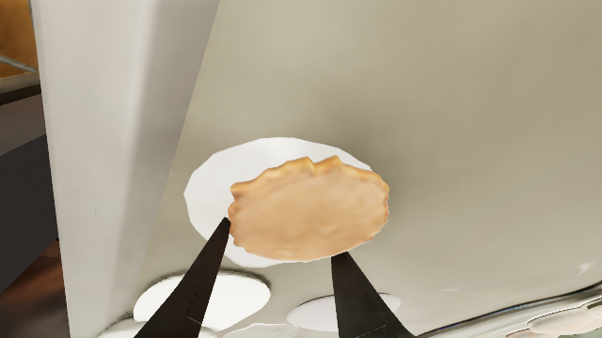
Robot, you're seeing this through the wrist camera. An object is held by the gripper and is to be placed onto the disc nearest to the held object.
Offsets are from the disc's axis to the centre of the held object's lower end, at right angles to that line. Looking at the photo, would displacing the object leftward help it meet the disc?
Yes

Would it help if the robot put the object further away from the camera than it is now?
Yes

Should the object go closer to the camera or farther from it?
Farther

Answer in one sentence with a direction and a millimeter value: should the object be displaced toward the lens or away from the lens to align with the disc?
It should be displaced 21.6 mm away from the lens.

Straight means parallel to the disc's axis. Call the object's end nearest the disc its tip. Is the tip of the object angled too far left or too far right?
Too far right

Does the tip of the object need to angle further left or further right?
Further left

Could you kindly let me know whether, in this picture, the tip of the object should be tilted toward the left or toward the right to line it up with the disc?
The tip should be tilted toward the left.

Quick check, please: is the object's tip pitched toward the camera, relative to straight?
Yes

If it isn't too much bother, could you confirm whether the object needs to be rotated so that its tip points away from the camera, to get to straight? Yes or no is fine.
Yes
